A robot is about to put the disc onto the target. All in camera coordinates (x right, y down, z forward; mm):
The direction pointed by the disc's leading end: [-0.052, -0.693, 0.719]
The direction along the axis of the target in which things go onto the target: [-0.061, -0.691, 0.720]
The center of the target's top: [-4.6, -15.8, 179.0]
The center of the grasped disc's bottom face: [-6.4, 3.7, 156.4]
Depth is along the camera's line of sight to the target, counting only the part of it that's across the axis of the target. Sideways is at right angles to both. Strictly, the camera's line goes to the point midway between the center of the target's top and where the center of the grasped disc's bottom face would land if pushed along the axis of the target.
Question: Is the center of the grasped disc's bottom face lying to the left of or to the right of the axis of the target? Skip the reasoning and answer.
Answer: left
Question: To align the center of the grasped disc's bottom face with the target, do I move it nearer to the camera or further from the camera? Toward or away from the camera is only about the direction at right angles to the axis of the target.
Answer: further
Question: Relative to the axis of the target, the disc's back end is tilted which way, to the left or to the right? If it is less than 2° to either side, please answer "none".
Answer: none
